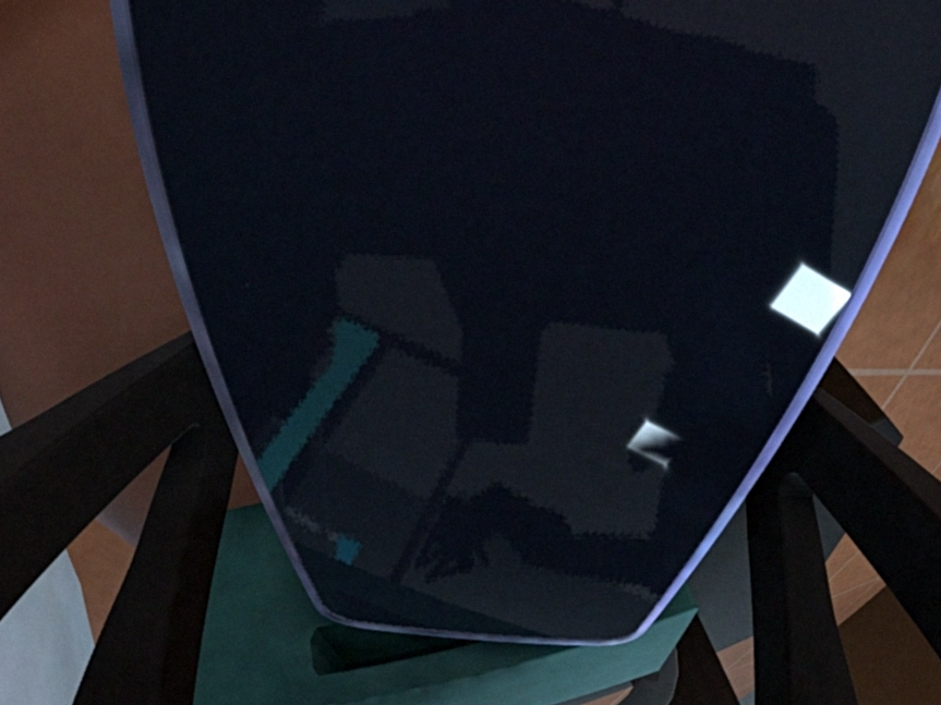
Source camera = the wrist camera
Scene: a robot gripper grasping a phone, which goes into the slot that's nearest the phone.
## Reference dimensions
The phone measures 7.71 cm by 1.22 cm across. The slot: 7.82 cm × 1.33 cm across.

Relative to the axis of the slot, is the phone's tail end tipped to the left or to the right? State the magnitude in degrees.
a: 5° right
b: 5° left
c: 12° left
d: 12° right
a
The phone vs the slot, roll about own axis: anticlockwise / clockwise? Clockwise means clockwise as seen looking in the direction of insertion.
clockwise
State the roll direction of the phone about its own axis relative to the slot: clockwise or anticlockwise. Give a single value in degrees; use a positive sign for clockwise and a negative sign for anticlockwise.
+18
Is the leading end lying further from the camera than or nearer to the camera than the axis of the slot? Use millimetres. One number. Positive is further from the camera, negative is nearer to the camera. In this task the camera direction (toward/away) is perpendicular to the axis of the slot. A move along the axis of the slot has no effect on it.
-1.7
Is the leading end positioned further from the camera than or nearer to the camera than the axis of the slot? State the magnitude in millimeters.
nearer, 1.7 mm
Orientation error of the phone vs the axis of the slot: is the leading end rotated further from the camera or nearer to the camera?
further
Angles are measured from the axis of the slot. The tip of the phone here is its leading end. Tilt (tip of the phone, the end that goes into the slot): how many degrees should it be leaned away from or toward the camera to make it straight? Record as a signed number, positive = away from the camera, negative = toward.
-3°
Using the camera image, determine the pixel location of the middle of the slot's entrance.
(461, 621)
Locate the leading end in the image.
(479, 619)
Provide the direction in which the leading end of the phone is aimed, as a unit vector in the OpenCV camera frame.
[-0.08, 0.66, 0.74]
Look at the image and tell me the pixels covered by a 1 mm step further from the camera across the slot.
3.6
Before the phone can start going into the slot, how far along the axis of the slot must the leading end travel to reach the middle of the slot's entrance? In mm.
3.1 mm
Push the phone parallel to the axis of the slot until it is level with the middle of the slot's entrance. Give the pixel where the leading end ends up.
(480, 624)
